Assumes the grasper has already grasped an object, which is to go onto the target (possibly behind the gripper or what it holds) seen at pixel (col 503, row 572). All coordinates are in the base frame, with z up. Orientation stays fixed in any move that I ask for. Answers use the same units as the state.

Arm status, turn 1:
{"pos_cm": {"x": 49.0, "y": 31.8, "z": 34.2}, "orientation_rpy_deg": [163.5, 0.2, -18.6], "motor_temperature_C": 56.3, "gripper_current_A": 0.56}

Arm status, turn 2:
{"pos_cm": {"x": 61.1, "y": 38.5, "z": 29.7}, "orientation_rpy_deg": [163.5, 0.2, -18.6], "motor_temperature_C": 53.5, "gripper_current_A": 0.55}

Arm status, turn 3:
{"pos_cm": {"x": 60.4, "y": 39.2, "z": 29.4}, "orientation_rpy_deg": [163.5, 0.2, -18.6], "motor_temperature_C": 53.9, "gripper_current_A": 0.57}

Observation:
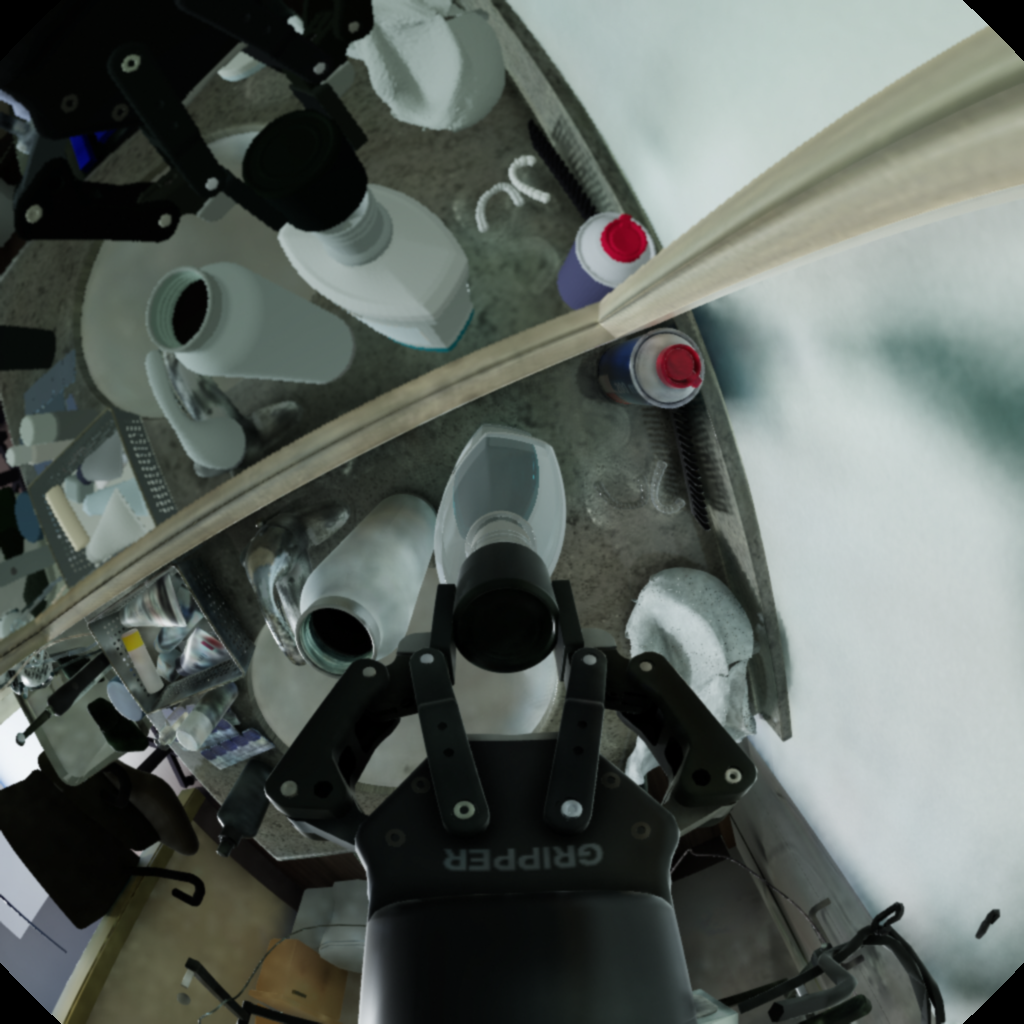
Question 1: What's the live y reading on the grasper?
39.2 cm

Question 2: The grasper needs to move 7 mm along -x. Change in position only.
{"x": -0.7, "y": 0.0, "z": 0.0}
